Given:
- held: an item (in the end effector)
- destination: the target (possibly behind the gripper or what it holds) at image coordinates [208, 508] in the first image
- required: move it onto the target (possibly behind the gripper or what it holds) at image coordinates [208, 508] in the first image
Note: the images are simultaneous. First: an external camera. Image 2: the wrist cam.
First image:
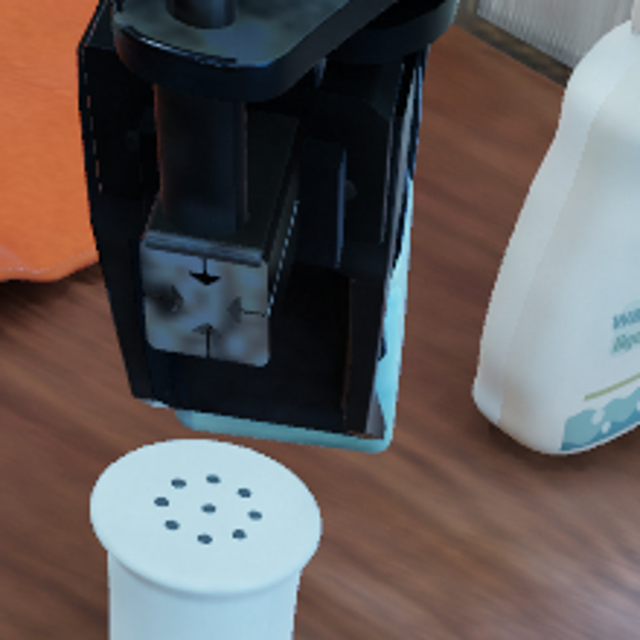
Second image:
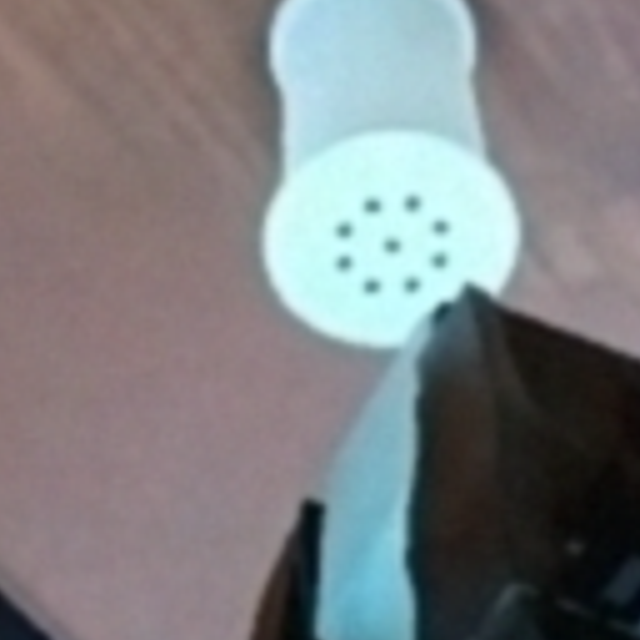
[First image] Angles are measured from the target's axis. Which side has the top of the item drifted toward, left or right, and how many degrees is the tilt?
Left, 4°
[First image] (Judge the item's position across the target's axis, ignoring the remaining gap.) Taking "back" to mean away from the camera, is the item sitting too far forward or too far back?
too far forward
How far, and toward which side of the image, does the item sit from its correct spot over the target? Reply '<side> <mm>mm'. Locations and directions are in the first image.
right 9.3mm
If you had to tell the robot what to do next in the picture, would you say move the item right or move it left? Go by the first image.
I'd say move it left.
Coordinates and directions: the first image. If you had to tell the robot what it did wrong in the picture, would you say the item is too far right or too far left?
I'd say it's too far right.
